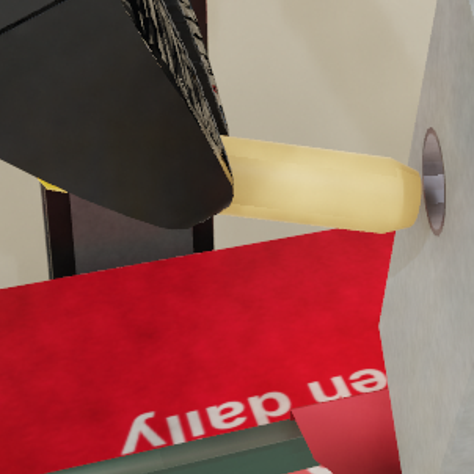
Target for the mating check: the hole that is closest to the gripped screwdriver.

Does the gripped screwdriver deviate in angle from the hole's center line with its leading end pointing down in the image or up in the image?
down

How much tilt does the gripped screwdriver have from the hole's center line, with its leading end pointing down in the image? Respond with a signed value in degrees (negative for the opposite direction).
10

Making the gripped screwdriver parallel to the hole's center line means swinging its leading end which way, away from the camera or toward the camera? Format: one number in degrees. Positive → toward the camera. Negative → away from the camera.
7

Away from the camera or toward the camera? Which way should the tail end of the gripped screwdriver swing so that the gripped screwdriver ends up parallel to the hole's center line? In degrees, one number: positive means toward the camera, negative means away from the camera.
-7

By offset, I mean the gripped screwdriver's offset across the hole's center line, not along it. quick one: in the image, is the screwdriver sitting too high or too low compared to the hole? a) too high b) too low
b

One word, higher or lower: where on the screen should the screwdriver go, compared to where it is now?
higher

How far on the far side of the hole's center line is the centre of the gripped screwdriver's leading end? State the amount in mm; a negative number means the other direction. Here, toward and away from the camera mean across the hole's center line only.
1.1
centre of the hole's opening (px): (433, 181)
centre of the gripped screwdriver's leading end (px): (412, 198)
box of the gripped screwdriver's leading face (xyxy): [402, 167, 422, 229]
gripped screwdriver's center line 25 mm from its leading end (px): (271, 181)
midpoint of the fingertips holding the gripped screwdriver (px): (208, 193)
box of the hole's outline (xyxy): [423, 134, 444, 229]
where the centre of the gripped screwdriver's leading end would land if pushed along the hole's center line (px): (433, 197)
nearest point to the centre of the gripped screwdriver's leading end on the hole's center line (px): (412, 182)
